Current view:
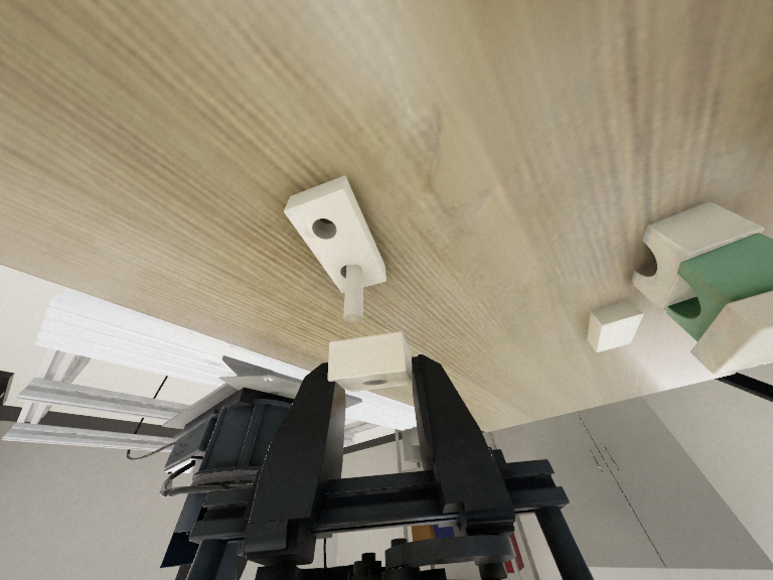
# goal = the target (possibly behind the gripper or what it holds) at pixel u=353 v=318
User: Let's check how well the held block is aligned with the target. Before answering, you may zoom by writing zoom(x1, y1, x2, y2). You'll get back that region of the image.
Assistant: zoom(300, 280, 440, 420)
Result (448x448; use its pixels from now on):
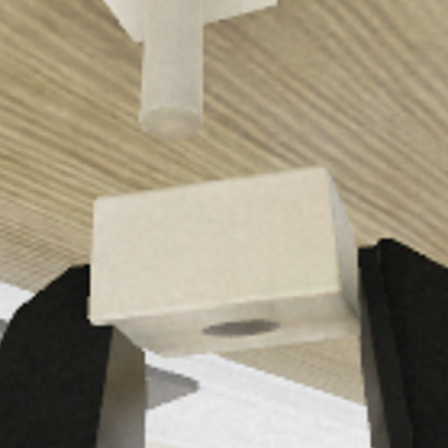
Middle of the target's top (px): (171, 124)
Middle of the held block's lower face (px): (234, 215)
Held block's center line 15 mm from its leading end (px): (240, 329)
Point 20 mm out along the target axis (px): (168, 250)
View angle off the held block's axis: 72°
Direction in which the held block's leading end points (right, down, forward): [-0.08, -0.85, 0.53]
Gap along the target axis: 13 mm
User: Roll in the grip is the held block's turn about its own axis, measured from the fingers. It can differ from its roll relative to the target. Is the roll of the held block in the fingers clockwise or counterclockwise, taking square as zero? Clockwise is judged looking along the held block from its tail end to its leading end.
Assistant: Counterclockwise
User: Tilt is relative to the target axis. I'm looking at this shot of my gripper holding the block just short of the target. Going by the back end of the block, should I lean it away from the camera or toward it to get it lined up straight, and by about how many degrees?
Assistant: Toward the camera, 11°
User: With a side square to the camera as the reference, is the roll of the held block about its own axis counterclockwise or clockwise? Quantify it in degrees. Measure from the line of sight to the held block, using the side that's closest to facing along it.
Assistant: Counterclockwise, 13°
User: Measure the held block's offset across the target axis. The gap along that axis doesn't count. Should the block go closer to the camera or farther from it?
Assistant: Closer
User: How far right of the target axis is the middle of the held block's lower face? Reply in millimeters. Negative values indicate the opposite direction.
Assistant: 9
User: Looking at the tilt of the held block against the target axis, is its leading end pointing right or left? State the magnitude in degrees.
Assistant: Left, 1°
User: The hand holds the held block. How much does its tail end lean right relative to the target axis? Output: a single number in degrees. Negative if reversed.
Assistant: 1
